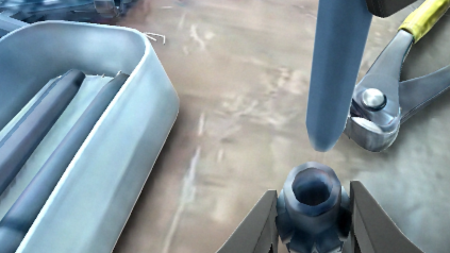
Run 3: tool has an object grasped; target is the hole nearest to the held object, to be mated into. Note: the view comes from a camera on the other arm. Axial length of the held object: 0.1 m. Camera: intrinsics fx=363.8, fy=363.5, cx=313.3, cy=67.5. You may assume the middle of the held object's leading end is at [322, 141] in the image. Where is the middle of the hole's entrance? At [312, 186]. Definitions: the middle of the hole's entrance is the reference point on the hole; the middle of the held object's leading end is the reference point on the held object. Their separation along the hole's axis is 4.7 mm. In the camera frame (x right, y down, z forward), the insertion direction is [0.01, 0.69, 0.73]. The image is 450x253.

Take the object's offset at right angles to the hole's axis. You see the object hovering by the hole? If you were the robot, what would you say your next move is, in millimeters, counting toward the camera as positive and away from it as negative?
+10.3 mm

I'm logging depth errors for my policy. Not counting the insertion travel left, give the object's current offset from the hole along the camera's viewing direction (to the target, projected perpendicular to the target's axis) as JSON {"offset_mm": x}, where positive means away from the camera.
{"offset_mm": 10.3}

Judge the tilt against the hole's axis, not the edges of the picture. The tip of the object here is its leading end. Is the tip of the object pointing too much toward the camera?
Yes

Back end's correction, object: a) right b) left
b

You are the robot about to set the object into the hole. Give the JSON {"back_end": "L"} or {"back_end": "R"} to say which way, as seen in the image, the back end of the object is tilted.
{"back_end": "R"}
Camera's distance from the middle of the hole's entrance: 9.9 cm
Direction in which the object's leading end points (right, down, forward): [-0.09, 0.72, 0.68]
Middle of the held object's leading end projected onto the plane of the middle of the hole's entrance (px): [321, 150]
